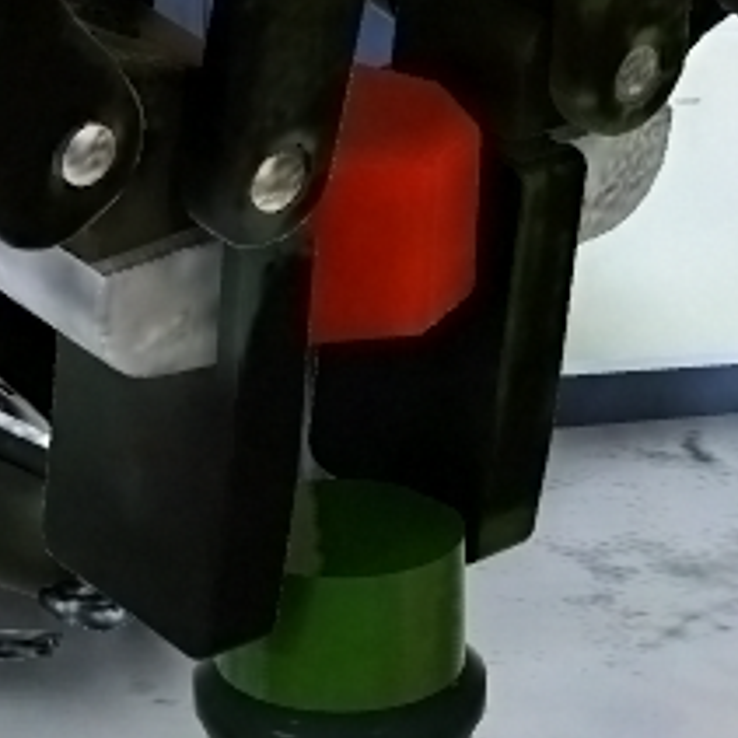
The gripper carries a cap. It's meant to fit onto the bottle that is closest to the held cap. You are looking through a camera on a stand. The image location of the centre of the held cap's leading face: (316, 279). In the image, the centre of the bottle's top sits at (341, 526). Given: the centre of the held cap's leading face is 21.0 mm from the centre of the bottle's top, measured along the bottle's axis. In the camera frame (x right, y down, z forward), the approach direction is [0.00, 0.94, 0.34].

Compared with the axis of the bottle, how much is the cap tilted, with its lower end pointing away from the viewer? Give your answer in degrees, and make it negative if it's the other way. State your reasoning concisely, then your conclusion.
If it were straight, the cap would be seen about 70° from end-on
It's seen about 66° from end-on
Its back end leans 70 - 66 = 4° toward the viewer, so its lower end points away from the viewer
=> 4
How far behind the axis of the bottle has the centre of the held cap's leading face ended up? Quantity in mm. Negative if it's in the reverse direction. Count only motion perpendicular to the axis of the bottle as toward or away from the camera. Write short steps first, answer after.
Lower end at (316, 279), bottle at (341, 526)
Gap along the axis ≈ 21.0 mm
Pushed straight on, it lands at (317, 522)
Its miss has a component of 4.2 px away from the viewer
Scale that way ≈ 4.92 px/mm
Offset = 4.2 / 4.92 = 0.9 mm
=> 0.9
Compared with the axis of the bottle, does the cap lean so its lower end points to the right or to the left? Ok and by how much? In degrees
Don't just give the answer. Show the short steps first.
Lower end at (316, 279)
10 mm back along its center line: (324, 162)
If it were straight, that would be at (316, 159)
The difference has a component of 8.2 px to the right
At about 12.78 px/mm, that's 8.2 / 12.78 = 0.6 mm
Its back end leans asin(0.6 / 10) = 3° that way, so its lower end points to the left
=> Left, 3°
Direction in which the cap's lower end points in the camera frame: [-0.07, 0.91, 0.41]
